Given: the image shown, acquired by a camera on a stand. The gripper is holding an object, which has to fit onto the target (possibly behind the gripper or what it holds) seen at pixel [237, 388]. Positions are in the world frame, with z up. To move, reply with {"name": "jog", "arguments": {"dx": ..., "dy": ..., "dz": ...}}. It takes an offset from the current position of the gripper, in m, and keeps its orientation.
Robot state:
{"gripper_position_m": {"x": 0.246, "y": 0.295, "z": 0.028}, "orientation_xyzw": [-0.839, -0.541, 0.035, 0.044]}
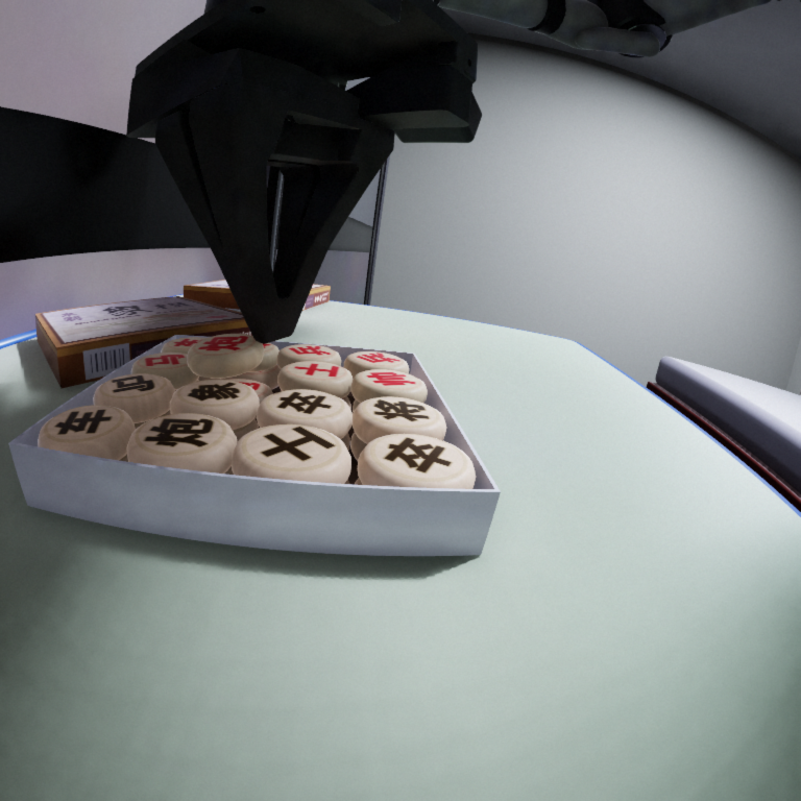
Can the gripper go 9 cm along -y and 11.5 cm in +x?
{"name": "jog", "arguments": {"dx": 0.115, "dy": -0.090, "dz": 0.000}}
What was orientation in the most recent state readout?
[-0.839, -0.541, 0.035, 0.044]
